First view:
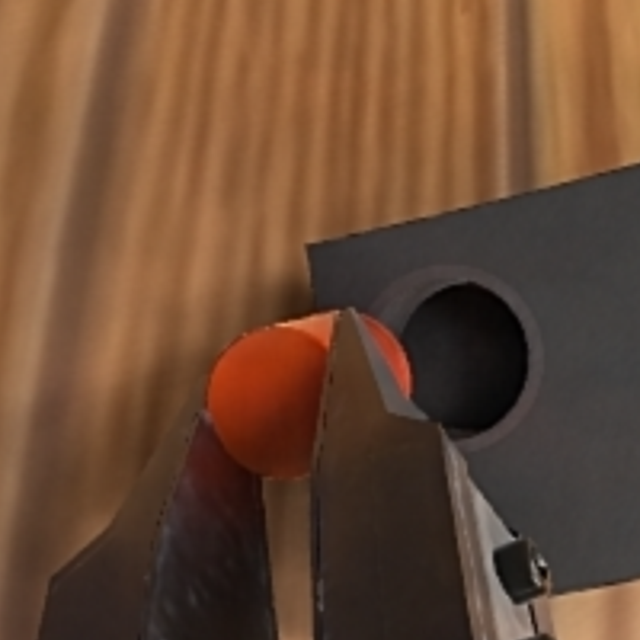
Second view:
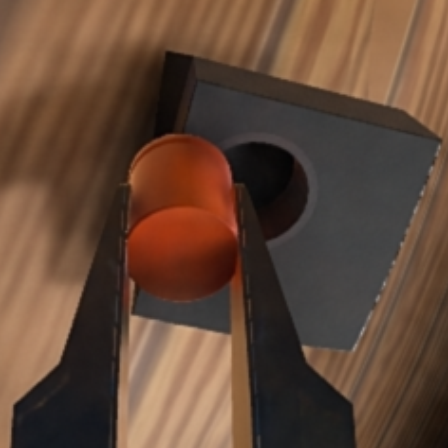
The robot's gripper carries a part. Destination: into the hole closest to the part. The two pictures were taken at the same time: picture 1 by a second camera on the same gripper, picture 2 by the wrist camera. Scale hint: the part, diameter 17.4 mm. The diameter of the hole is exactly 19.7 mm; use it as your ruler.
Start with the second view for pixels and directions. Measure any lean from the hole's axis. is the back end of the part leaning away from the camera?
yes
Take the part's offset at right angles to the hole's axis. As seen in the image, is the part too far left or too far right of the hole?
Too far left
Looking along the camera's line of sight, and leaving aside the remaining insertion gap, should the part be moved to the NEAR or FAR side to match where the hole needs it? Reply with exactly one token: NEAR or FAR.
FAR
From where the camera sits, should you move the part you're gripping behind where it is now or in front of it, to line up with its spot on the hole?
Behind
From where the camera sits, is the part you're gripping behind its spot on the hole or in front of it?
In front
